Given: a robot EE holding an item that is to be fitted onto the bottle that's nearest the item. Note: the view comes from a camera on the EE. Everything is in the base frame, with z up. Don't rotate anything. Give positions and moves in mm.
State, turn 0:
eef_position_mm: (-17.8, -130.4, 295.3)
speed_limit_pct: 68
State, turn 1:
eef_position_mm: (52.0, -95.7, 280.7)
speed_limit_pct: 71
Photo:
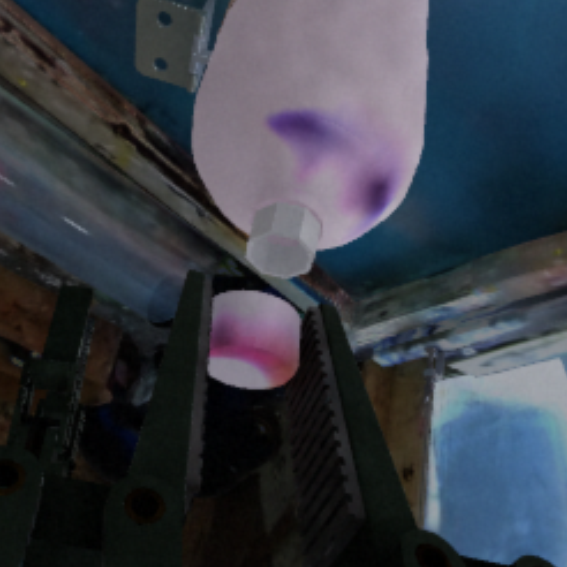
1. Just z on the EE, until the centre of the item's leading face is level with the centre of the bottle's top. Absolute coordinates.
(52.0, -95.7, 252.5)
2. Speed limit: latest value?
71%
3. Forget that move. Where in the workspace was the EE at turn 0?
(-17.8, -130.4, 295.3)
